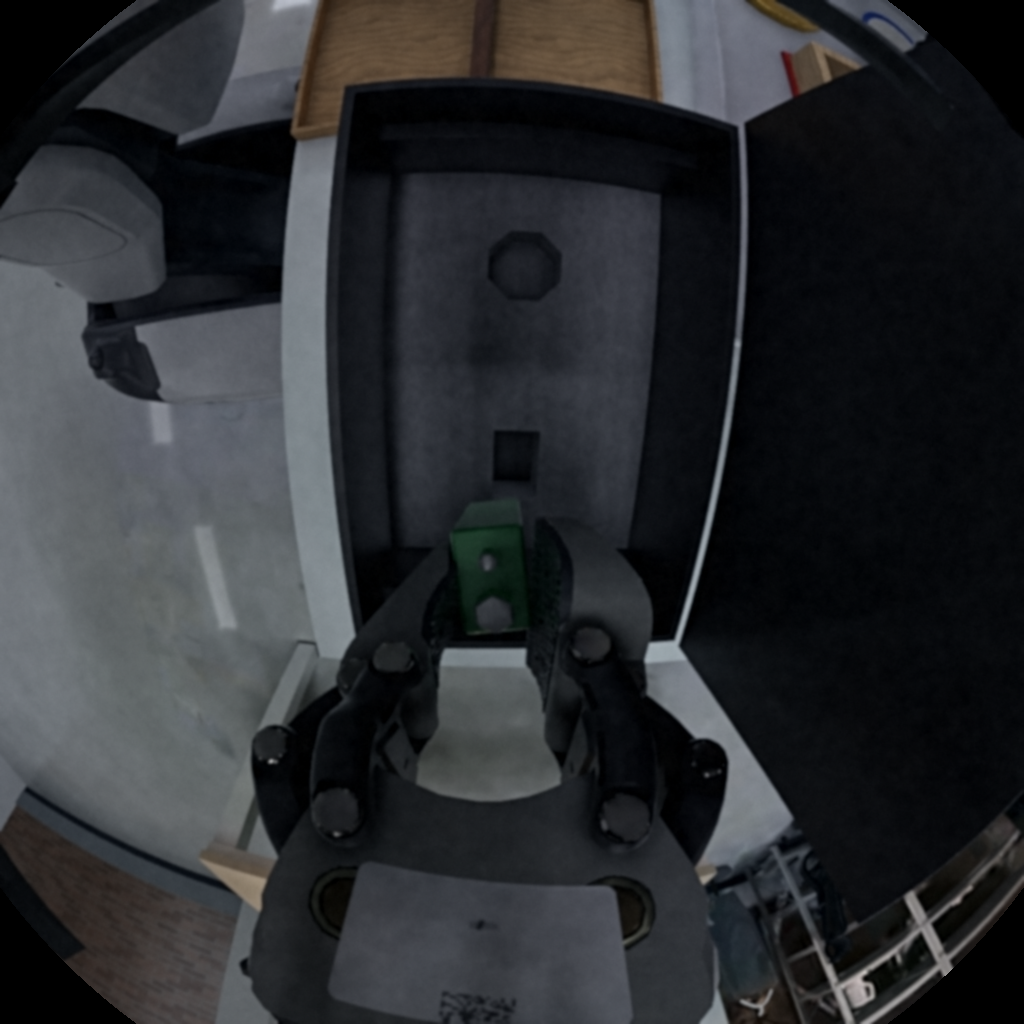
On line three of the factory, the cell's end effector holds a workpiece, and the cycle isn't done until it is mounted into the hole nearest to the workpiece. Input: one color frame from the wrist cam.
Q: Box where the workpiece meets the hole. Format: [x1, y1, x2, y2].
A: [250, 380, 640, 770]
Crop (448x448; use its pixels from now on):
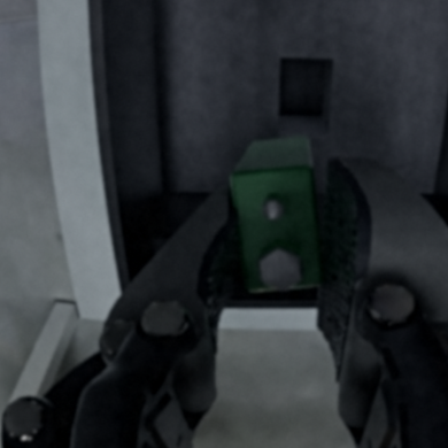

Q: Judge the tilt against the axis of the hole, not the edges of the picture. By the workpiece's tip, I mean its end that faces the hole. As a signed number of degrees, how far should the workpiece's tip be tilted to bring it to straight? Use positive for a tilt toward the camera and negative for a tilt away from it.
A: +13.7°

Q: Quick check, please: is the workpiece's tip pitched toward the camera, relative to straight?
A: No

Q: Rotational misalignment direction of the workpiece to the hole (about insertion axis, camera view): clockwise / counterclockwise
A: counterclockwise

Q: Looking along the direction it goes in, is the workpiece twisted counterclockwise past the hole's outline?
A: Yes.

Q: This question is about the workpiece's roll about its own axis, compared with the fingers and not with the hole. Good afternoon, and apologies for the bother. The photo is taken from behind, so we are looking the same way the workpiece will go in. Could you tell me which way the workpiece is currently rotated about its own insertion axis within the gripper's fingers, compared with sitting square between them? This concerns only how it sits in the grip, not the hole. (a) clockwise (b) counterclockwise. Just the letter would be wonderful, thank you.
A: b

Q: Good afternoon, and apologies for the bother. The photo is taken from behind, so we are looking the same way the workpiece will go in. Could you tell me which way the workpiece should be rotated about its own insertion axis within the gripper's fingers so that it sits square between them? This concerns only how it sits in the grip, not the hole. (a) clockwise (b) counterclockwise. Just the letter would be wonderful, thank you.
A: a

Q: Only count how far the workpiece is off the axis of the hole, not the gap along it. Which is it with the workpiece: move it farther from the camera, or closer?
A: Move it closer to the camera, 14 mm.

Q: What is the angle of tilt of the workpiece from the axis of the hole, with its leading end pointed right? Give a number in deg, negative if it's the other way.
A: 1.5

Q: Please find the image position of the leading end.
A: (283, 183)

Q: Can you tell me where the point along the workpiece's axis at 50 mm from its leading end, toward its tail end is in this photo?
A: (278, 232)

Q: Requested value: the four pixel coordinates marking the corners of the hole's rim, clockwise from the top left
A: (279, 57), (333, 58), (328, 135), (277, 134)

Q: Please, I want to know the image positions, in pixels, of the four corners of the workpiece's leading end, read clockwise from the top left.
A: (249, 141), (308, 135), (317, 224), (260, 229)

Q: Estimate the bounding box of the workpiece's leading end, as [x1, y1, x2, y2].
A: [249, 135, 317, 229]

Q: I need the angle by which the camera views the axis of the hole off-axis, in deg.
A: 17.0°

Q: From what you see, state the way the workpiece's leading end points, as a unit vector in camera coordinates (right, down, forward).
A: [-0.01, -0.16, 0.99]

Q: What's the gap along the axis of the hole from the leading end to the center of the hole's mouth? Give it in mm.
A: 45 mm

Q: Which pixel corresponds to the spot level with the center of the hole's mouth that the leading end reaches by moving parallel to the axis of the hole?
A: (279, 134)

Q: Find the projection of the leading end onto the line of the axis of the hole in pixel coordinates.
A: (315, 137)

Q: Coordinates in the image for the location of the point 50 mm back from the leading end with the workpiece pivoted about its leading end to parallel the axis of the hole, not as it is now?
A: (291, 275)
